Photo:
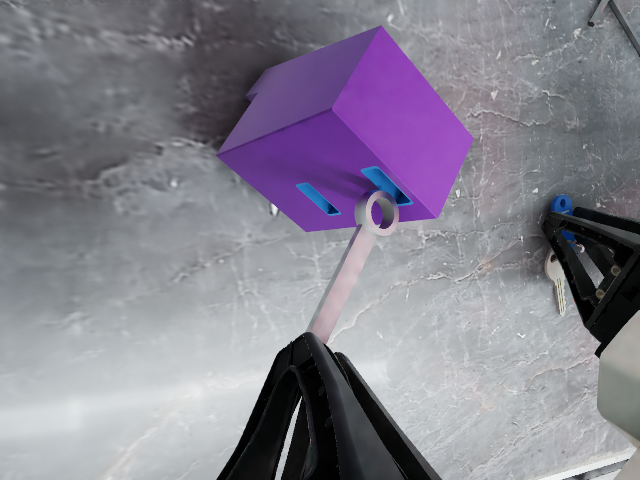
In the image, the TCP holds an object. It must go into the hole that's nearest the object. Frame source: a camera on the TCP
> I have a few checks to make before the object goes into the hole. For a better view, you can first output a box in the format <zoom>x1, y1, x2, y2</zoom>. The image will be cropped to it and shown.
<zoom>270, 120, 480, 330</zoom>
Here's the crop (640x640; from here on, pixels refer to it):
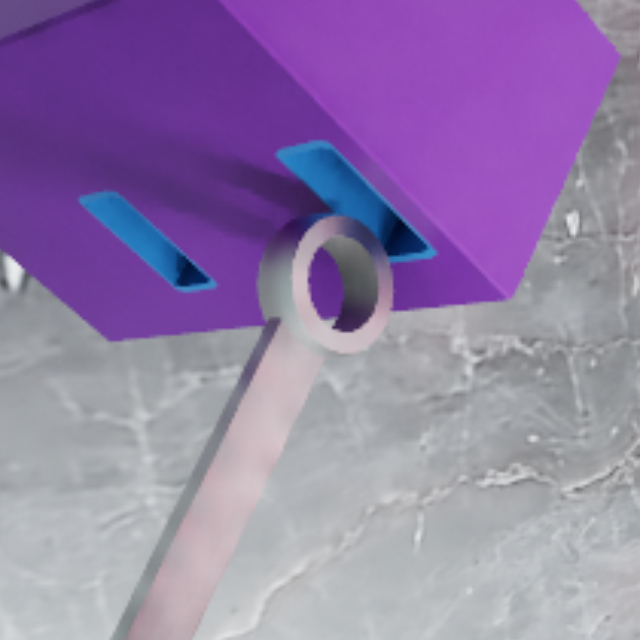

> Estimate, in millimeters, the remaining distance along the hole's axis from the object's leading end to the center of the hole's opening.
0.7 mm

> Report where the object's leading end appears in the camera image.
(353, 228)

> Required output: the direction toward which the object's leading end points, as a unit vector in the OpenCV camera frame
[0.43, -0.83, 0.37]

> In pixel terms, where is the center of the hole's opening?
(356, 204)

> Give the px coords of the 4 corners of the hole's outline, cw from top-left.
(280, 156), (329, 145), (432, 250), (382, 258)

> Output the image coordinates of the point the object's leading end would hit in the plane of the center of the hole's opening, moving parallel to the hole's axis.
(356, 223)

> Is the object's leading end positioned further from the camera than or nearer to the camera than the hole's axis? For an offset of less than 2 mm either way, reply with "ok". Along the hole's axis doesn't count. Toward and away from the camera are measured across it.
further

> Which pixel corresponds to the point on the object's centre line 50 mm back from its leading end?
(176, 599)

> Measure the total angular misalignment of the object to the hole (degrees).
1 degree
